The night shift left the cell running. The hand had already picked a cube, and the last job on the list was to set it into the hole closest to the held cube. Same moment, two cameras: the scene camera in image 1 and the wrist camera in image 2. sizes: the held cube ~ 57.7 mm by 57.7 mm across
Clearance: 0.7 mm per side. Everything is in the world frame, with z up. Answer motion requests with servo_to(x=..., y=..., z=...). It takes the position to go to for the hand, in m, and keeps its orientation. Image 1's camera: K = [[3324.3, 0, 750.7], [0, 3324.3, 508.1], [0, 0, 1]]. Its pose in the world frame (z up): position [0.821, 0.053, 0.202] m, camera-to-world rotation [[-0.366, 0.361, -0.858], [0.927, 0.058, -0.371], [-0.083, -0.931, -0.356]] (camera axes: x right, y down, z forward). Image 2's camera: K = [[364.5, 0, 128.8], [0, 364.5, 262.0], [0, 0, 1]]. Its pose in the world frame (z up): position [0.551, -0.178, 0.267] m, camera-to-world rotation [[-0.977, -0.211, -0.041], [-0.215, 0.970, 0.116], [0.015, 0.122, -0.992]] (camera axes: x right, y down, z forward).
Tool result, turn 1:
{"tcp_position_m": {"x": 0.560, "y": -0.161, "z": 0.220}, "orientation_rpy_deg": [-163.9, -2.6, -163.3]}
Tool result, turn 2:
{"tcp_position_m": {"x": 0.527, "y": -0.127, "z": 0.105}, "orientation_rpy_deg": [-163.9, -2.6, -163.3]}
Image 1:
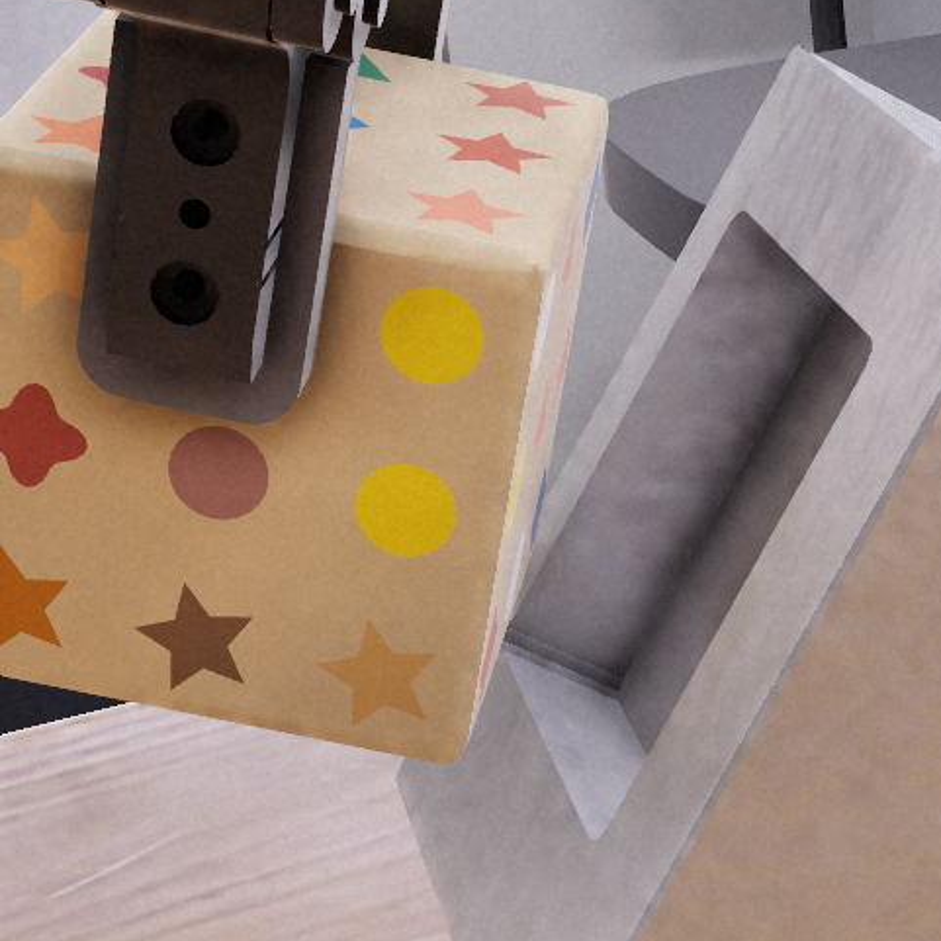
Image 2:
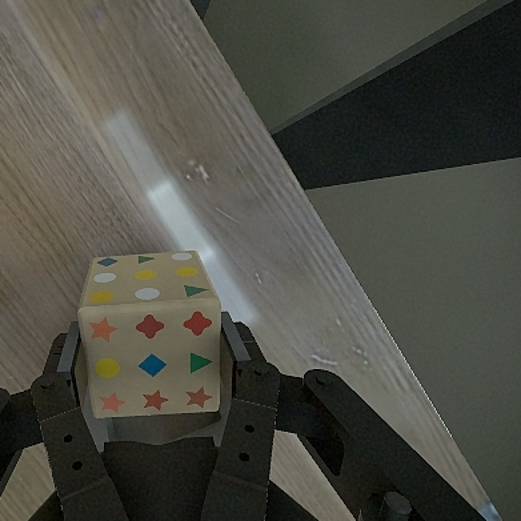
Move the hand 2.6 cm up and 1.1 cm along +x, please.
servo_to(x=0.538, y=-0.127, z=0.131)
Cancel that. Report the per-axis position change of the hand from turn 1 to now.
{"x": -0.033, "y": 0.034, "z": -0.115}
